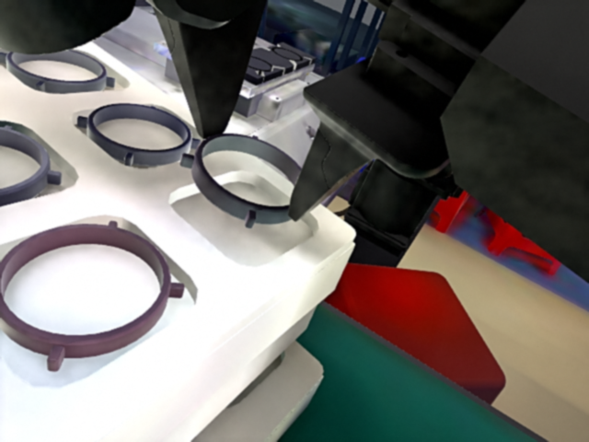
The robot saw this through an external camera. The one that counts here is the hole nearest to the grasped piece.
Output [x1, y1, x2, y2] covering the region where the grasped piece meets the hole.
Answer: [140, 50, 440, 350]
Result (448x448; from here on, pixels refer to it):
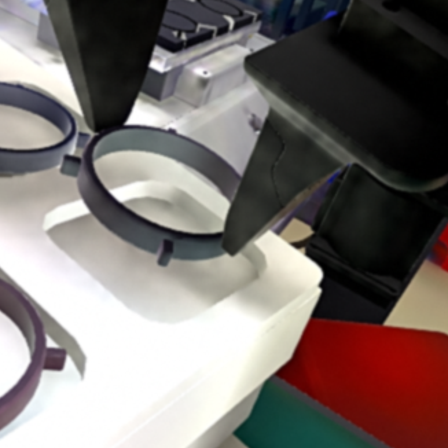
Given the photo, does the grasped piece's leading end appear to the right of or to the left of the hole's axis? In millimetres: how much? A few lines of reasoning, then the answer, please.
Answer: Leading end at (163, 199), hole at (160, 242)
Gap along the axis ≈ 13.2 mm
Pushed straight in, it lands at (152, 238)
Its miss has a component of 9.2 px to the left
Scale that way ≈ 3.65 px/mm
Offset = 9.2 / 3.65 = 2.5 mm
=> 2.5 mm left
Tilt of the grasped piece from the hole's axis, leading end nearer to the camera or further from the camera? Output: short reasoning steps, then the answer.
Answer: Leading end at (163, 199)
10 mm back along its center line: (176, 169)
If it were straight, that would be at (173, 167)
The difference has a component of 1.0 px nearer to the camera
At about 1.93 px/mm, that's 1.0 / 1.93 = 0.5 mm
Its top leans asin(0.5 / 10) = 3° that way, so its leading end points further from the camera
=> Further
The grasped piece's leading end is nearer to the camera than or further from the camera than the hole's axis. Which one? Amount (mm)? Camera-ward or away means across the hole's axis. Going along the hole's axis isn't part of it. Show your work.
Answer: Leading end at (163, 199), hole at (160, 242)
Gap along the axis ≈ 13.2 mm
Pushed straight in, it lands at (152, 238)
Its miss has a component of 1.7 px further from the camera
Scale that way ≈ 2.13 px/mm
Offset = 1.7 / 2.13 = 0.8 mm
=> 0.8 mm further
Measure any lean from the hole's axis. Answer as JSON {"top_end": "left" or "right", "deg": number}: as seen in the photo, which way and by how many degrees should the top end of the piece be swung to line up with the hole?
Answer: {"top_end": "left", "deg": 5}
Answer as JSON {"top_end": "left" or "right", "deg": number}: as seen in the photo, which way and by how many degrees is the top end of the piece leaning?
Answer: {"top_end": "right", "deg": 5}
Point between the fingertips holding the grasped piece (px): (177, 185)
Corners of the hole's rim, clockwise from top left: (23, 217), (161, 173), (283, 264), (160, 339)
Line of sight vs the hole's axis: 54 deg
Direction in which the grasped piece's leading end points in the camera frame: [-0.39, 0.70, 0.60]
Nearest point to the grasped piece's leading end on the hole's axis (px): (172, 203)
